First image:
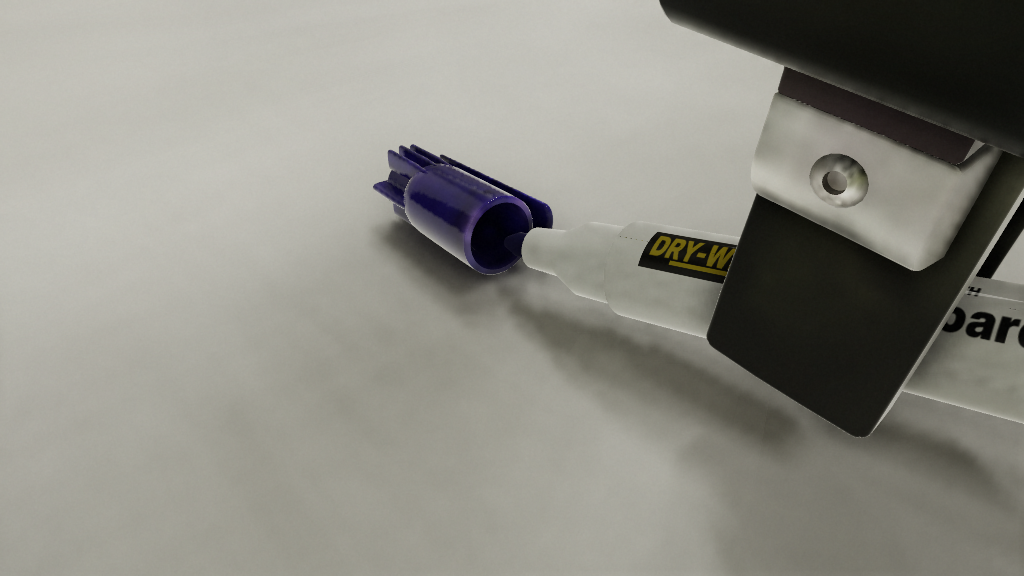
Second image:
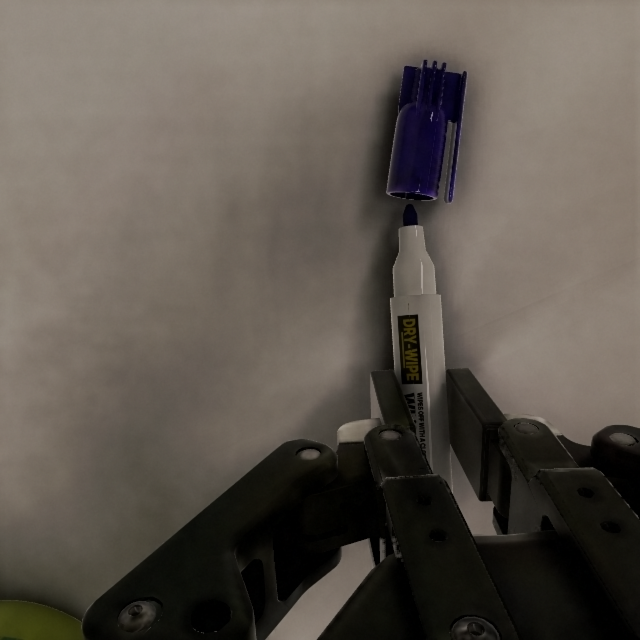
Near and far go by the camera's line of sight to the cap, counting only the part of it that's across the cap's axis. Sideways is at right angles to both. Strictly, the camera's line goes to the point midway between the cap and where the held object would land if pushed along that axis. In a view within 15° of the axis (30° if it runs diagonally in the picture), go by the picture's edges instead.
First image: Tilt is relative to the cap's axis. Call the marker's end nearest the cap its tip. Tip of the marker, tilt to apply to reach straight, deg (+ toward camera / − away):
-3°
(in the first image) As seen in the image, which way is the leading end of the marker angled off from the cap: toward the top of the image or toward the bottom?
bottom
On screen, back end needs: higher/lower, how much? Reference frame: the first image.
Lower, 13°
